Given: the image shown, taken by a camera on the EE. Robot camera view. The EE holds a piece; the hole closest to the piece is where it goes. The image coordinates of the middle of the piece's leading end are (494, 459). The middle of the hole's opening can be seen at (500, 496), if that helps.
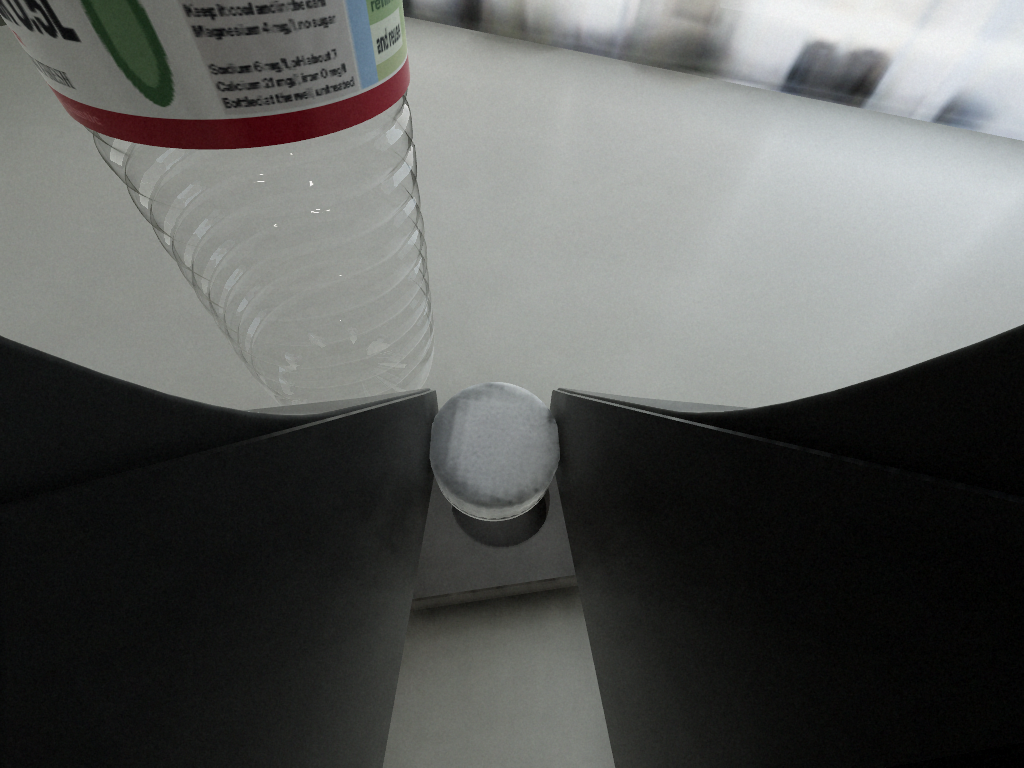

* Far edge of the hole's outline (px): (503, 452)
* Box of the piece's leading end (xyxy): [433, 404, 553, 520]
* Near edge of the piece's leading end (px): (489, 521)
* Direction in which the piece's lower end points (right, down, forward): [-0.05, 0.44, 0.90]
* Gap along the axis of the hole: 32 mm
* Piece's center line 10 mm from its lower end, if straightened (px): (495, 438)
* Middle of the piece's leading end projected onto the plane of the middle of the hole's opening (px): (491, 508)
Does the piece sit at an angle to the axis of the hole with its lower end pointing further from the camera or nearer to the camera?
Further
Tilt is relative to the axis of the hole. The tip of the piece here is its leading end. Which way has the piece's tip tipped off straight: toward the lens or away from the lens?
Away from the lens, by 11°.
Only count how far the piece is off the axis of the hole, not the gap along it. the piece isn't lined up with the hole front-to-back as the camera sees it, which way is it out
forward, toward the camera
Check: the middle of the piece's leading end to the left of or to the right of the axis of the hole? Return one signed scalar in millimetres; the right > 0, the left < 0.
-2
